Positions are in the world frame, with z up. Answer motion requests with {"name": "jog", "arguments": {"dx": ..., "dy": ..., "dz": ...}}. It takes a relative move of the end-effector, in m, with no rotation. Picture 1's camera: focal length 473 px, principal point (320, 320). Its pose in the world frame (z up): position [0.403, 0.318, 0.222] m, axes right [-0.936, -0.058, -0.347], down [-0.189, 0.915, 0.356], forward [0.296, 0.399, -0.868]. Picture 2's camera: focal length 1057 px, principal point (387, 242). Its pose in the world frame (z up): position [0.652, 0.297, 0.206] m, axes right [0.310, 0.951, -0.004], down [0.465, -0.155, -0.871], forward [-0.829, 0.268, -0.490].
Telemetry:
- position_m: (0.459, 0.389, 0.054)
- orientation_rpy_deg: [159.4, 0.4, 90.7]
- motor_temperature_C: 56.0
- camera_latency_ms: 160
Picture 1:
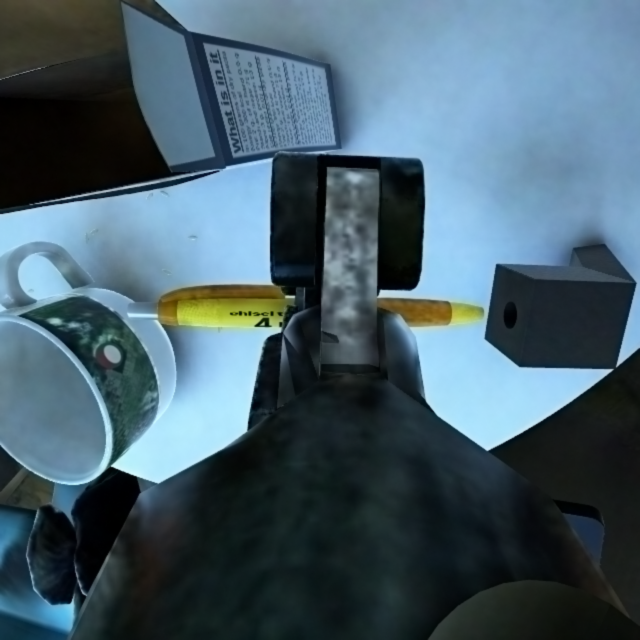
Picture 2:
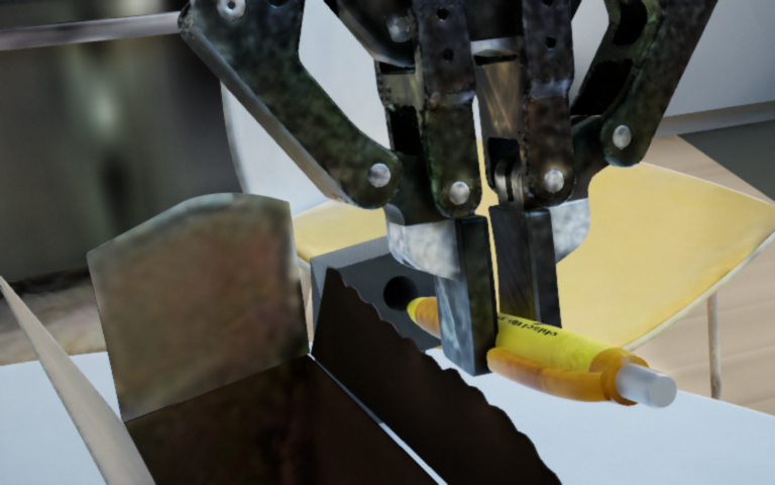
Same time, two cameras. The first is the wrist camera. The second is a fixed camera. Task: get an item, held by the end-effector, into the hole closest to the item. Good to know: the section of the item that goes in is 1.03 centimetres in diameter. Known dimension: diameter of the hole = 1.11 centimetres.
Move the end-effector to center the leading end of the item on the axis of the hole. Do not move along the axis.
{"name": "jog", "arguments": {"dx": -0.001, "dy": -0.001, "dz": 0.003}}

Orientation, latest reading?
[159.4, 0.4, 90.7]
